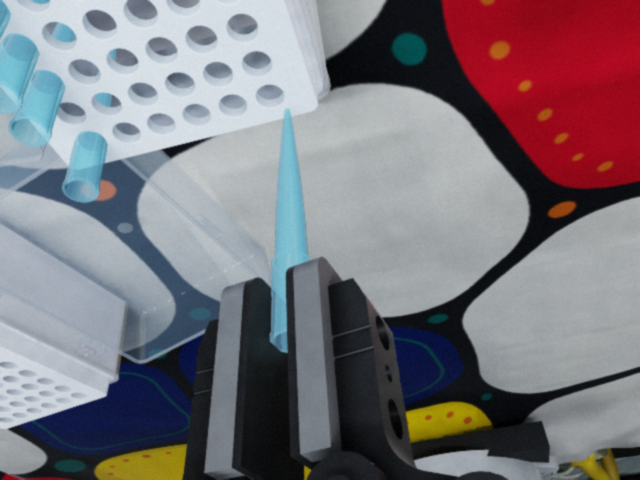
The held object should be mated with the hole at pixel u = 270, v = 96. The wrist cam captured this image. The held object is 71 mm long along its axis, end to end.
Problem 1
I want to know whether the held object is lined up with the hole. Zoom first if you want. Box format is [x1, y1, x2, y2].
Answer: [210, 40, 360, 190]
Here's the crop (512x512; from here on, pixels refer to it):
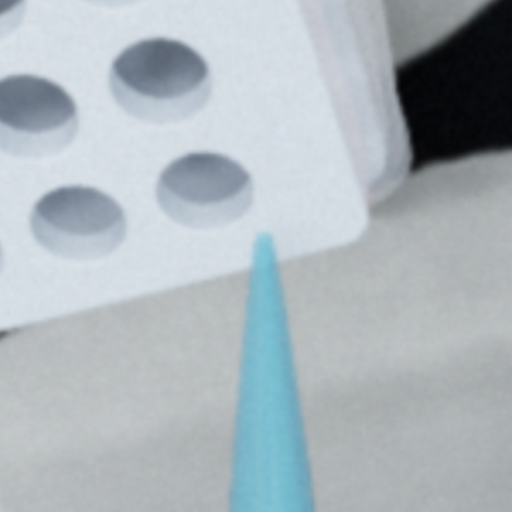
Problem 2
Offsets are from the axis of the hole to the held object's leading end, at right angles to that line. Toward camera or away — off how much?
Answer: 2.0 mm away from the camera.
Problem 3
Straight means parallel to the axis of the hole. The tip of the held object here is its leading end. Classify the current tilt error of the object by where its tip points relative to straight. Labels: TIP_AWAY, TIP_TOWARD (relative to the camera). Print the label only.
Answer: TIP_AWAY
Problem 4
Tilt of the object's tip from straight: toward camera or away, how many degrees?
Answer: Away, 1.6°
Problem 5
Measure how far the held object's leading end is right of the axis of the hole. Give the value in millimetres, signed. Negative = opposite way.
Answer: 4.5
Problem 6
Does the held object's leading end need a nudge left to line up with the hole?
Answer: Yes
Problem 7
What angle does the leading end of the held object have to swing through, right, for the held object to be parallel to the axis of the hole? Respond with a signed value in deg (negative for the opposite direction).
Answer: -0.8
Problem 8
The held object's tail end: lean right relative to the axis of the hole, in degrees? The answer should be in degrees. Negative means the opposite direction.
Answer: -0.8
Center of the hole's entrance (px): x=205, y=194
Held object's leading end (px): x=263, y=239
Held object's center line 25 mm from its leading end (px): x=270, y=459
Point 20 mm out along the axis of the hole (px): x=208, y=366
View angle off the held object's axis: 37.3 degrees
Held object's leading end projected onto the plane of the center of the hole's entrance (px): x=262, y=213
